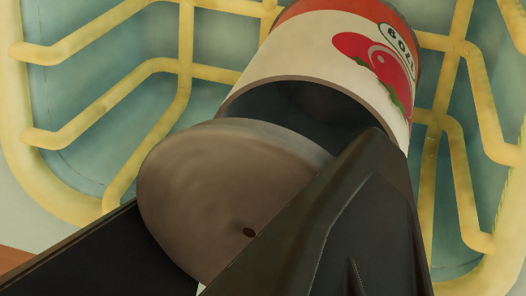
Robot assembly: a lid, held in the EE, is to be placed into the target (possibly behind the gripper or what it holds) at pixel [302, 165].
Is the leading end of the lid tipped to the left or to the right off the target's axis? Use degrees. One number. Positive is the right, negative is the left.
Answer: 1
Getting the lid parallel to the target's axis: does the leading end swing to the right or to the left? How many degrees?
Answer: 1 degree left
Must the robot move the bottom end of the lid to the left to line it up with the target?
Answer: no
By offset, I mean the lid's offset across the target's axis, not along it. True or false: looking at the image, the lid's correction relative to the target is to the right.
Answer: True
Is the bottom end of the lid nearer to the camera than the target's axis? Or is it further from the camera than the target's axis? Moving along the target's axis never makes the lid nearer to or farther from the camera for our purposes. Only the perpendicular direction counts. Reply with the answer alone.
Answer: nearer
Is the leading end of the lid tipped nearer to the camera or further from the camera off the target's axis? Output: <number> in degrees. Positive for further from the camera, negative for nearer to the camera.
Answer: -9
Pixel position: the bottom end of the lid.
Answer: (262, 203)
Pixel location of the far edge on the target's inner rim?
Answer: (274, 232)
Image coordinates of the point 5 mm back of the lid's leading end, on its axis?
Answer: (254, 223)
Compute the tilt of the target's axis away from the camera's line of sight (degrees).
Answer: 37
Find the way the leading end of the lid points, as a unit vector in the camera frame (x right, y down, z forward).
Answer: [0.31, -0.55, 0.78]
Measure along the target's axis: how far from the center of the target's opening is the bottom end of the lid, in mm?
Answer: 21.3 mm
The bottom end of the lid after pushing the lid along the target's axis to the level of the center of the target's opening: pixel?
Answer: (288, 143)
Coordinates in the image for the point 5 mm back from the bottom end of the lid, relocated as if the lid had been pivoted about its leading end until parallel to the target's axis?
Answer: (255, 220)
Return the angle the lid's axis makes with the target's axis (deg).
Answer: 10
